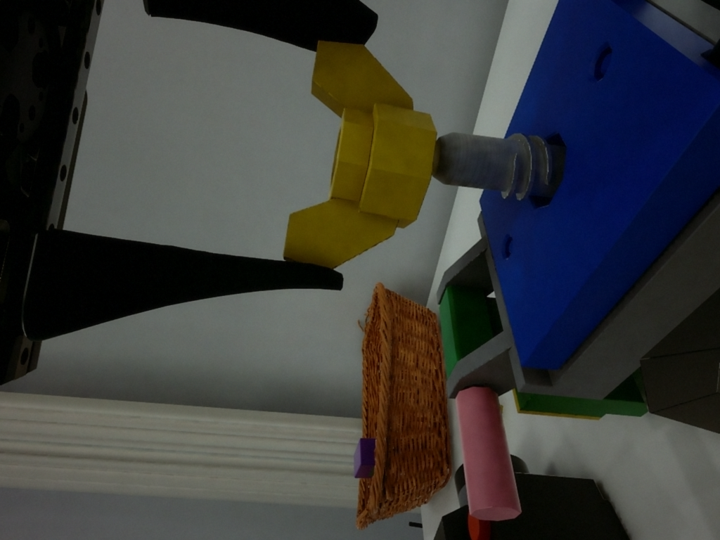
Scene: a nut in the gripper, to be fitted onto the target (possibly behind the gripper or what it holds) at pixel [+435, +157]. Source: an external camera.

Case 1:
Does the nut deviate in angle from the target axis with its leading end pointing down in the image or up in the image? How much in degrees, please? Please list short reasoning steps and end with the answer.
Leading end at x=418, y=173
30 mm back along its center line: x=326, y=155
If it were straight, that would be at x=325, y=162
The difference has a component of 6.9 px up in the image
At about 3.27 px/mm, that's 6.9 / 3.27 = 2.1 mm
Its tail end leans asin(2.1 / 30) = 4° that way, so its leading end points down in the image
Final answer: 4° down

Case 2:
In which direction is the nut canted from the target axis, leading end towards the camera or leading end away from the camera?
Away

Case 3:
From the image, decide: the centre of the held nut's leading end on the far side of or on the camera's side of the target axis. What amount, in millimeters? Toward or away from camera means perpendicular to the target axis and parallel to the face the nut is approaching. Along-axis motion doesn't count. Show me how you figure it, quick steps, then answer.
Leading end at x=418, y=173, target at x=435, y=157
Gap along the axis ≈ 4.1 mm
Pushed straight on, it lands at x=430, y=175
Its miss has a component of 2.0 px away from the camera
Scale that way ≈ 0.61 px/mm
Offset = 2.0 / 0.61 = 3.3 mm
Final answer: 3.3 mm to the far side

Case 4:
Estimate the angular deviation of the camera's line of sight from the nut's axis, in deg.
77

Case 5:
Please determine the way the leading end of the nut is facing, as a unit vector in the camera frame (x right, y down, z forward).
[0.98, 0.16, 0.14]

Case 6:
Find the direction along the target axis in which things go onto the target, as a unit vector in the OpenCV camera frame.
[0.99, 0.11, 0.06]
